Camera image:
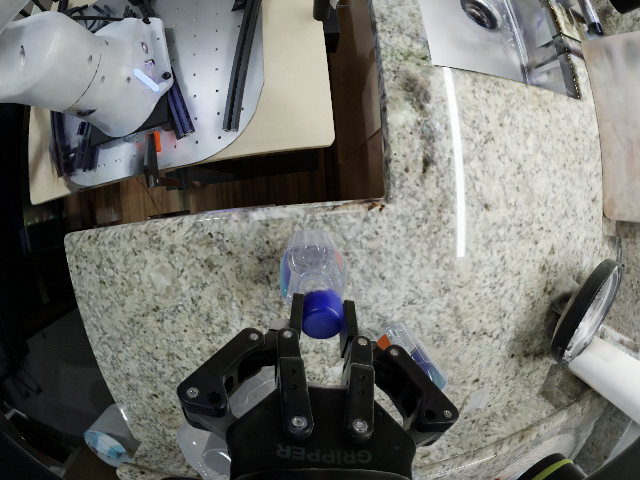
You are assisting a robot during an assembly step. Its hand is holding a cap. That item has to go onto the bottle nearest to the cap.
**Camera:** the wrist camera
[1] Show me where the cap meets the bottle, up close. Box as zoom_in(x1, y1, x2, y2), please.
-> zoom_in(260, 260, 360, 360)
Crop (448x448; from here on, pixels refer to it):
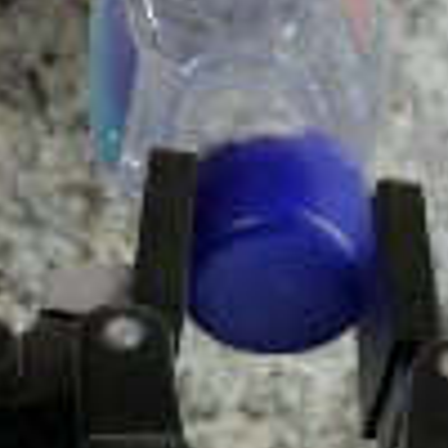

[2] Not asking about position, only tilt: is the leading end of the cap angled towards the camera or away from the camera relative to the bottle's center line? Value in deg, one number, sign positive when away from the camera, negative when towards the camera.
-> -15

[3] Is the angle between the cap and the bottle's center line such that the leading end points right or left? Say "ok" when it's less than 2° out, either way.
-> right

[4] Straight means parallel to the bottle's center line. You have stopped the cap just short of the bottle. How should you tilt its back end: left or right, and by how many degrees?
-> Right, 4°

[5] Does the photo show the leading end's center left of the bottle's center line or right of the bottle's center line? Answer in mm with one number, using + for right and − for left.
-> 4.4

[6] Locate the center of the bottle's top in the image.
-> (245, 168)

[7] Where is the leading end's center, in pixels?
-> (274, 198)

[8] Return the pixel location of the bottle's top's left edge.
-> (171, 175)

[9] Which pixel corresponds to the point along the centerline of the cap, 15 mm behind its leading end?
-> (274, 257)

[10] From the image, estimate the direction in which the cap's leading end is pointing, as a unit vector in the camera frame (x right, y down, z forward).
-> [0.00, -0.42, 0.91]

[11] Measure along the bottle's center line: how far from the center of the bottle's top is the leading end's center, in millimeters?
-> 12.7 mm

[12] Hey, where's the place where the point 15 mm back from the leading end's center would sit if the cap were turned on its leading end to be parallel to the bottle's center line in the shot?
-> (279, 235)

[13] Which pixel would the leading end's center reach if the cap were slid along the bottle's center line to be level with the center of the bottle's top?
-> (271, 170)
